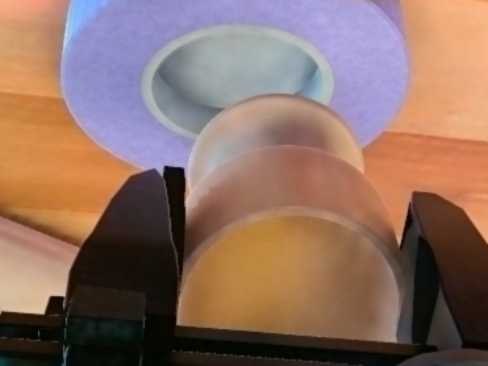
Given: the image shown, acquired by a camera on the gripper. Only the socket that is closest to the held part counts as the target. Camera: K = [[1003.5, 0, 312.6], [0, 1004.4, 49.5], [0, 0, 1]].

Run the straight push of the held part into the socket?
No. Swing the held part's rear end 27.2° away from the viewer, pivoting on its leading end. Shift the held part 8.9 mm to the left. Then guide it straight in.
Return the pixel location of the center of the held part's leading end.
(276, 172)
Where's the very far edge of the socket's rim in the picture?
(240, 140)
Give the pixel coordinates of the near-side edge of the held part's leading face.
(273, 92)
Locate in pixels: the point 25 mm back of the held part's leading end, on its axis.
(281, 227)
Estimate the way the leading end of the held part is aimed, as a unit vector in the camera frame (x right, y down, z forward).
[-0.08, -0.37, 0.93]
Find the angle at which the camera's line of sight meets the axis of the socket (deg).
51.0
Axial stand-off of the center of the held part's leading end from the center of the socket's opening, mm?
26.4 mm
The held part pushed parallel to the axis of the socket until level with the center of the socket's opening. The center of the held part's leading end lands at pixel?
(272, 88)
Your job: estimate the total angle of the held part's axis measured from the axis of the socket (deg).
27.3
